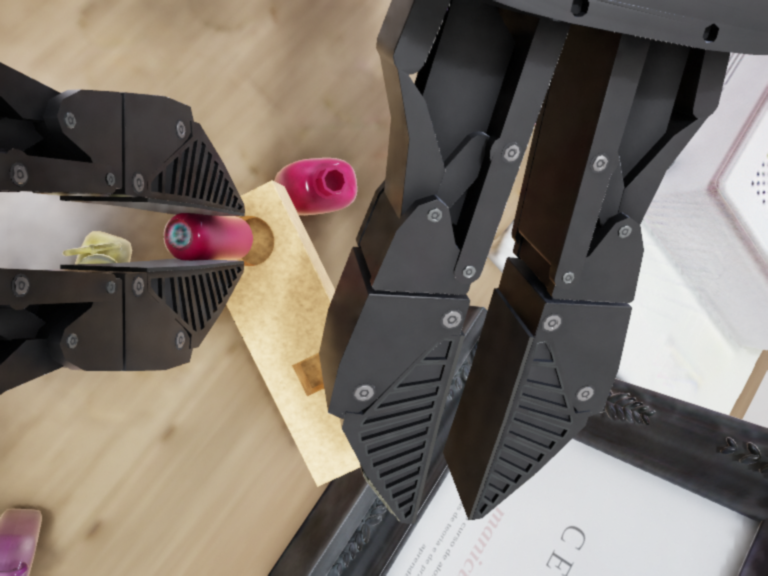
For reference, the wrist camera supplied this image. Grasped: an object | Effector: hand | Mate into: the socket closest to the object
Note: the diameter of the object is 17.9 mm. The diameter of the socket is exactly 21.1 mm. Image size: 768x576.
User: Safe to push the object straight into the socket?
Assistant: No. Swing the object's rear end 12.7 degrees nearer to the camera, pivoting on its leading end. Move the object 5.0 mm nearer to the camera. Then slide it straight in.
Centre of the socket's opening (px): (249, 241)
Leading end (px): (233, 238)
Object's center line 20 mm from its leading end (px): (206, 237)
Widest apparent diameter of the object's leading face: 44 px
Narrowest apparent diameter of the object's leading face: 39 px
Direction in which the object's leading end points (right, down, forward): [0.25, -0.07, 0.97]
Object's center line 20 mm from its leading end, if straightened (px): (217, 237)
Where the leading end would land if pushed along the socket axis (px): (237, 238)
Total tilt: 12.7 degrees
